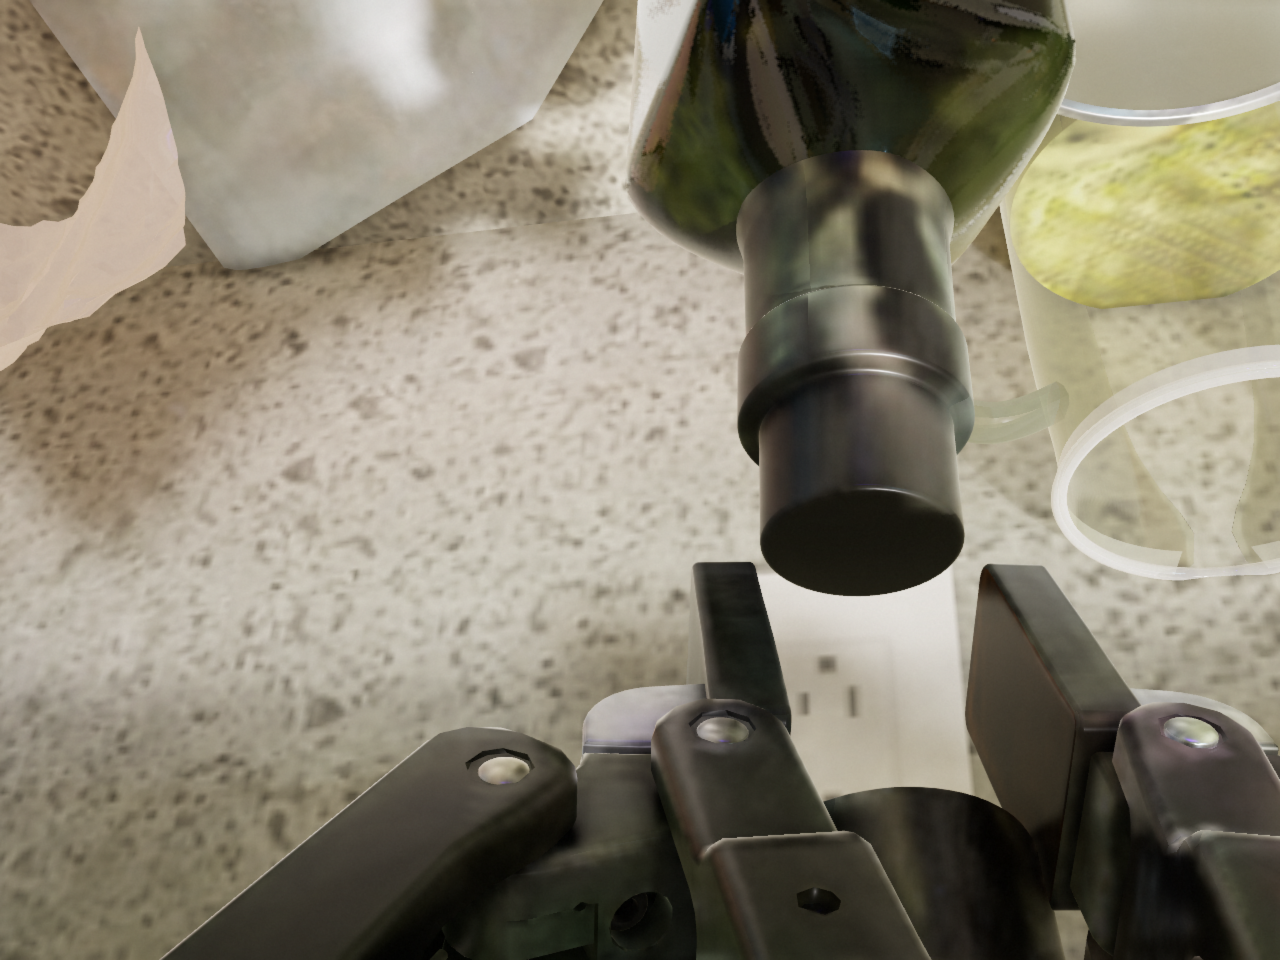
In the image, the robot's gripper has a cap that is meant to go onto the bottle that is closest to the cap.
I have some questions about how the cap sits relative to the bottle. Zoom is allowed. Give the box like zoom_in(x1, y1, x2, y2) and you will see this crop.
zoom_in(510, 190, 1280, 960)
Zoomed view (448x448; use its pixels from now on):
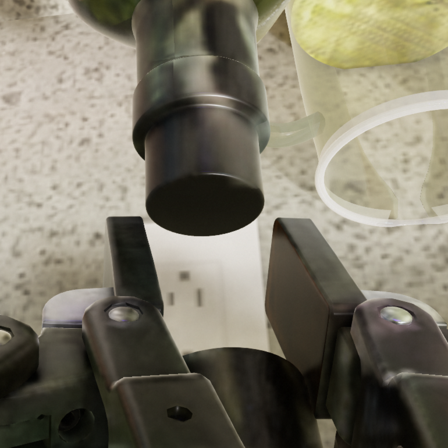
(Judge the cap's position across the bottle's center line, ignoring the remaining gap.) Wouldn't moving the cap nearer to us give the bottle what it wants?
No
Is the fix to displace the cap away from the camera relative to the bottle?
Yes
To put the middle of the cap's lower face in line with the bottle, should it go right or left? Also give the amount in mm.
Left, 1.1 mm
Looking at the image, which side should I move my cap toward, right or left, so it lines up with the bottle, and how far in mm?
Left, 1.1 mm
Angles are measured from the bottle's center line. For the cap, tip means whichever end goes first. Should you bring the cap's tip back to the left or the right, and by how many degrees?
The right, 4°
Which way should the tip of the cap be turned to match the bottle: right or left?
Right
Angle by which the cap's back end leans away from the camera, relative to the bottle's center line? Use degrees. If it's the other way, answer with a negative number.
-11
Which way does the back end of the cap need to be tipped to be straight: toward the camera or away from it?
The back end needs to be tipped away from the camera.
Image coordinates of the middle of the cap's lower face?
(221, 392)
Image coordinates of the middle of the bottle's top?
(204, 207)
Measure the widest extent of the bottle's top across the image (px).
120 px
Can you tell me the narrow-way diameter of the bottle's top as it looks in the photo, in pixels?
64 px
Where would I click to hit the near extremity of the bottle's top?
(202, 173)
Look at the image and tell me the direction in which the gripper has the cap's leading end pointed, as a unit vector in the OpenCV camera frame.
[-0.01, -0.69, 0.72]
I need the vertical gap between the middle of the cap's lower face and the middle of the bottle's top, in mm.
41.3 mm
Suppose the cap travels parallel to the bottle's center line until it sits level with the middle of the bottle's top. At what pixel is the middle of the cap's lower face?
(209, 197)
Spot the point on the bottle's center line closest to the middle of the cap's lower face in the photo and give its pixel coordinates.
(215, 400)
